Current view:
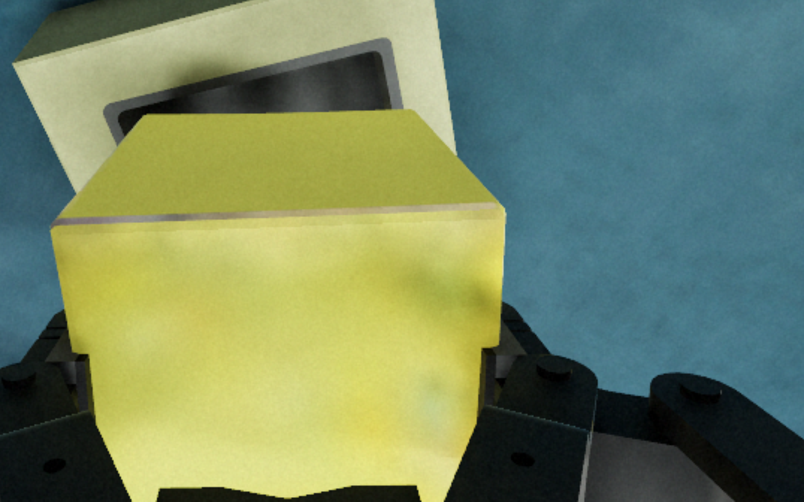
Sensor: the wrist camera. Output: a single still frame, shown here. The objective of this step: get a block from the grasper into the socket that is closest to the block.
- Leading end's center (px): [281, 236]
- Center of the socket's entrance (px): [278, 189]
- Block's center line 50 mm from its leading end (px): [283, 336]
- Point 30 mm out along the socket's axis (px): [282, 256]
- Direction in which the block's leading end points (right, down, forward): [0.01, -0.27, 0.96]
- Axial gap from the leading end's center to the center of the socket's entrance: 17.9 mm
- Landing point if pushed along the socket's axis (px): [278, 198]
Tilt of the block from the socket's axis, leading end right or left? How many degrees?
Right, 1 degree
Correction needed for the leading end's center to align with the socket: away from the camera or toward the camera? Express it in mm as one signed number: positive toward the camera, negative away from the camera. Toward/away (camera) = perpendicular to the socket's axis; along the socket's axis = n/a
3.1
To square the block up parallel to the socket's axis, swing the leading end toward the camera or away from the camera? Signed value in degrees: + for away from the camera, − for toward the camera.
-15
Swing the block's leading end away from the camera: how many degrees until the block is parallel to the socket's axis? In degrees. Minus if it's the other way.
-15
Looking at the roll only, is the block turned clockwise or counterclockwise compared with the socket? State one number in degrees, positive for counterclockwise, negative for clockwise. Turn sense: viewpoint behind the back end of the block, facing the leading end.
-13
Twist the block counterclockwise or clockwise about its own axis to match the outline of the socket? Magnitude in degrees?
Counterclockwise, 13 degrees
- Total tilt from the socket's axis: 15 degrees
